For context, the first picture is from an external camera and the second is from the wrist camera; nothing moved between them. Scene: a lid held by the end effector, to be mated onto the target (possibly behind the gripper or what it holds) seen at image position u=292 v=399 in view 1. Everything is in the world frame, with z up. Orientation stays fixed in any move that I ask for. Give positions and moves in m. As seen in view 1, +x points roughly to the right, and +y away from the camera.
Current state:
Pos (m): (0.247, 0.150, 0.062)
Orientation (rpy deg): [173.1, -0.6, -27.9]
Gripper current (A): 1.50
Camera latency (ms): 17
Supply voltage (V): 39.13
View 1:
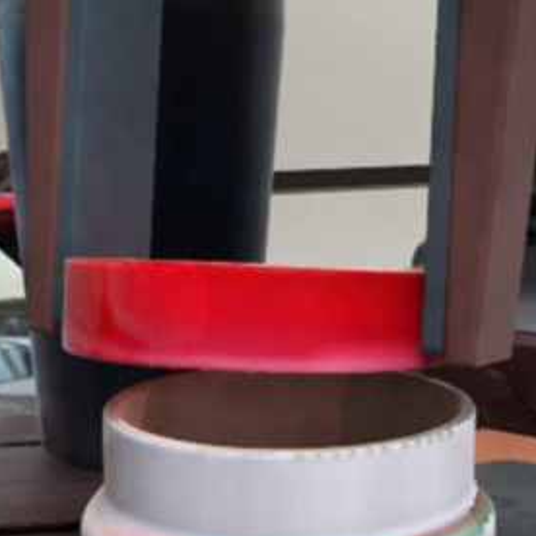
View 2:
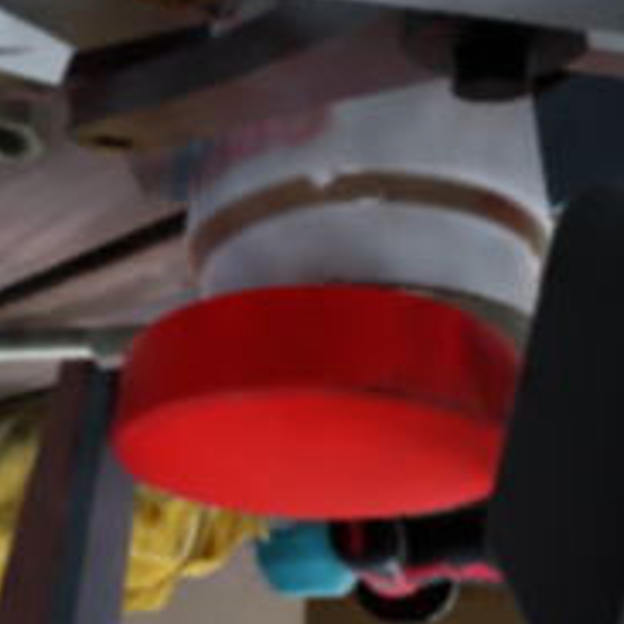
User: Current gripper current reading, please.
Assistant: 1.50 A

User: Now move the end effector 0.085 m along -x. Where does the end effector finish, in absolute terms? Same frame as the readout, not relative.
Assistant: (0.162, 0.150, 0.062)
